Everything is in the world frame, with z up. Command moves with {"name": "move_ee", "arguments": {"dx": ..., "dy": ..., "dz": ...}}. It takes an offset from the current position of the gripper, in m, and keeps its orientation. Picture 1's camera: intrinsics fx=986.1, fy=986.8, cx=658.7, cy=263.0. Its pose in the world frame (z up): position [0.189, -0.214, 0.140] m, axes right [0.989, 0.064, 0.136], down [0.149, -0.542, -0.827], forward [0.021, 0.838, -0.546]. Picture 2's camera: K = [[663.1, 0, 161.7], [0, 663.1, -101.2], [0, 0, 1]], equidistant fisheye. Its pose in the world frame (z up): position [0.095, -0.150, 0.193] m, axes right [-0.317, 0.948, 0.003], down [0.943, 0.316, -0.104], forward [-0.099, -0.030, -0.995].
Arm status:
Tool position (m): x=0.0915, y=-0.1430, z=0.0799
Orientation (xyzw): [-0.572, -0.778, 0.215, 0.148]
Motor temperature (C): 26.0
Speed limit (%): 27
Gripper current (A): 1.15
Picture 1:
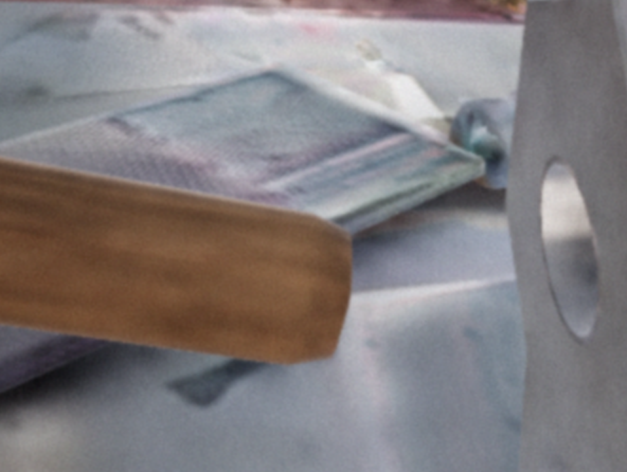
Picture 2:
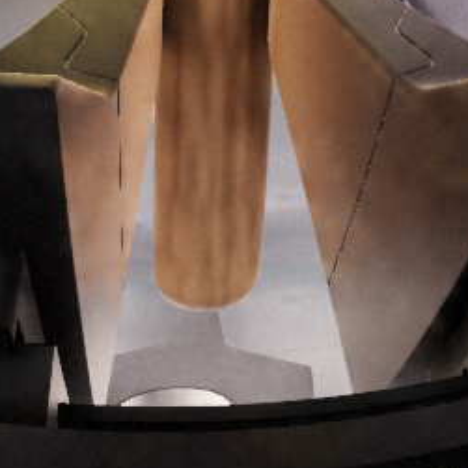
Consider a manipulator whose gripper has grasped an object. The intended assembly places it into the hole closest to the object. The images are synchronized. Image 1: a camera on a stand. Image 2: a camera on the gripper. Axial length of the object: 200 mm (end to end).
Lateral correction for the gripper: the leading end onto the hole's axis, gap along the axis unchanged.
{"name": "move_ee", "arguments": {"dx": 0.0035, "dy": -0.0081, "dz": 0.0102}}
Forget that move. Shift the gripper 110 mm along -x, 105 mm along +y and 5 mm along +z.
{"name": "move_ee", "arguments": {"dx": -0.1100, "dy": 0.1050, "dz": 0.0050}}
